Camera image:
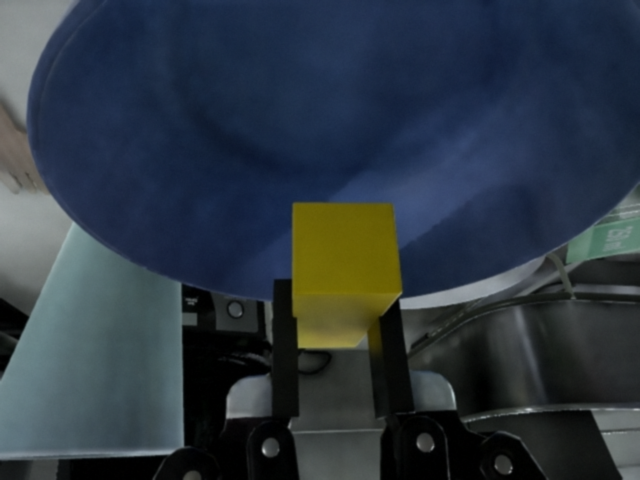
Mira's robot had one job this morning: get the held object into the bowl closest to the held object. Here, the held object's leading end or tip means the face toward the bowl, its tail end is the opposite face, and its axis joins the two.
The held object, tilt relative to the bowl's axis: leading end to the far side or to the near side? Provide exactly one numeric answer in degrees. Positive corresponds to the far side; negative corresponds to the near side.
-4.3

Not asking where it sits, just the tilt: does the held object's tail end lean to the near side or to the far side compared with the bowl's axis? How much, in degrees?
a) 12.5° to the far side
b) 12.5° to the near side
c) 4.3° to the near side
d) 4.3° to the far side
d

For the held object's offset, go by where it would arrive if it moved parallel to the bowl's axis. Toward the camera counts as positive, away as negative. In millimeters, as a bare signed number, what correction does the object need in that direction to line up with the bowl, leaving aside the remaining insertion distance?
16

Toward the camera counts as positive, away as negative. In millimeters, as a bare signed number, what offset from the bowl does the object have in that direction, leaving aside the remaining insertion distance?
-16

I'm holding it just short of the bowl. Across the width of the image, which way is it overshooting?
To the left.
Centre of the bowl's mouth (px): (344, 214)
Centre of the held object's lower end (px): (330, 257)
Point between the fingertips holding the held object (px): (332, 290)
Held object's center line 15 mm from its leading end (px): (332, 300)
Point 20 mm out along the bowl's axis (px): (348, 273)
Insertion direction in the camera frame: [-0.04, -0.89, 0.46]
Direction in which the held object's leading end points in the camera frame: [-0.02, -0.92, 0.39]
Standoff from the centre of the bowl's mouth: 7 mm
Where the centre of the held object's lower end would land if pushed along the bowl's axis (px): (329, 239)
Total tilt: 4.4°
